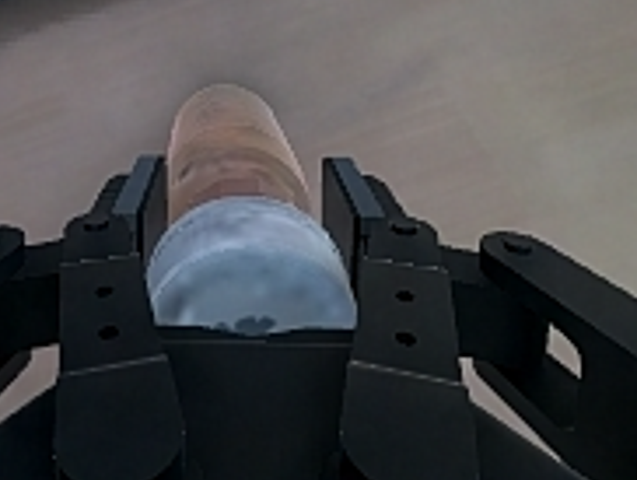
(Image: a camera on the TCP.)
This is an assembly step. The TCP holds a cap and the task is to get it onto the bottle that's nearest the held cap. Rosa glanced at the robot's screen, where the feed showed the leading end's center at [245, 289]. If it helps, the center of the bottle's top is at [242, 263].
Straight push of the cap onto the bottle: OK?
No. Swing the cap's back end 8° towards the camera, pivoting on its leading end. Move the cap 3 mm away from the camera. Then guide it straight on.
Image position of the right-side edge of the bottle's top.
[316, 259]
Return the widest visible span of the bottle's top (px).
146
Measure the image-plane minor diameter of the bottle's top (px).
141
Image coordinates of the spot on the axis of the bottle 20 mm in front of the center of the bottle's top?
[245, 301]
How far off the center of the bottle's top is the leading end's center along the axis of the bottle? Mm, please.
21 mm
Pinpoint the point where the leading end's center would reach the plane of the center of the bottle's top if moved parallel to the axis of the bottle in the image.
[243, 249]
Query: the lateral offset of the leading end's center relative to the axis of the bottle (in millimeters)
3
